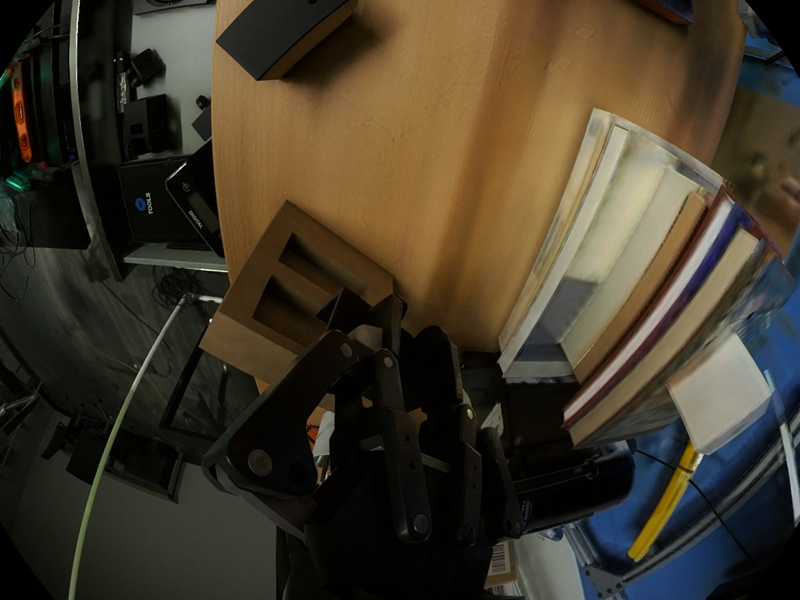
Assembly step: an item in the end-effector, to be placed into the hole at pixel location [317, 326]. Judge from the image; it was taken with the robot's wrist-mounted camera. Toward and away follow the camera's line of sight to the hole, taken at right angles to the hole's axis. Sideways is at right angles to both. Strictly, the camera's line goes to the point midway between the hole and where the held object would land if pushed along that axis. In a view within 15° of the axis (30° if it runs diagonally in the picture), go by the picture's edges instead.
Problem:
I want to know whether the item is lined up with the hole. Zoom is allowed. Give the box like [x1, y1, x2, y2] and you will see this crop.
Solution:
[160, 190, 490, 520]
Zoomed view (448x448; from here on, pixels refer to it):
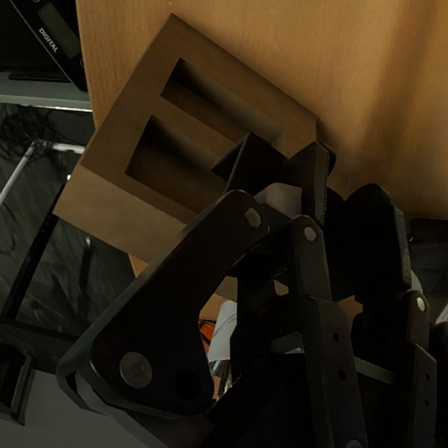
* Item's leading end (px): (269, 239)
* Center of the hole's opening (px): (213, 185)
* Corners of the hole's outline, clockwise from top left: (151, 113), (282, 194), (279, 256), (124, 173)
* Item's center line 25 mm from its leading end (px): (305, 218)
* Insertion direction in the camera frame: [-0.68, 0.57, 0.46]
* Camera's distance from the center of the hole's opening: 19.7 cm
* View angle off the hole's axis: 48 deg
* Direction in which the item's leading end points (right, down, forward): [-0.67, 0.49, 0.56]
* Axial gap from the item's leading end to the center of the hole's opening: 4 mm
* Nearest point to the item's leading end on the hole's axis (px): (218, 180)
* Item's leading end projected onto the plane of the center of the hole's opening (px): (263, 244)
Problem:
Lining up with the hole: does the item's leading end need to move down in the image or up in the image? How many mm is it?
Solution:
35 mm up
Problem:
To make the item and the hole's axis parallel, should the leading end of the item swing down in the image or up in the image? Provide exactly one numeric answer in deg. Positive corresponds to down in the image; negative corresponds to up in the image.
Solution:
+3
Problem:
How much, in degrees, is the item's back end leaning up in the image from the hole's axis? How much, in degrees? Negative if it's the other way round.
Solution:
-3
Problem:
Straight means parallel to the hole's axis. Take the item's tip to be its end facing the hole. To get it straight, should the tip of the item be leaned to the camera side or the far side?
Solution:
Lean it 7° to the camera side.
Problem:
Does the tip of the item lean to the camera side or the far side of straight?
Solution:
It leans to the far side, by 7°.
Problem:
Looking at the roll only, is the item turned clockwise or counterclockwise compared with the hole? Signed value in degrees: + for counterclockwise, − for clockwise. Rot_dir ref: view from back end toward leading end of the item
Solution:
-5
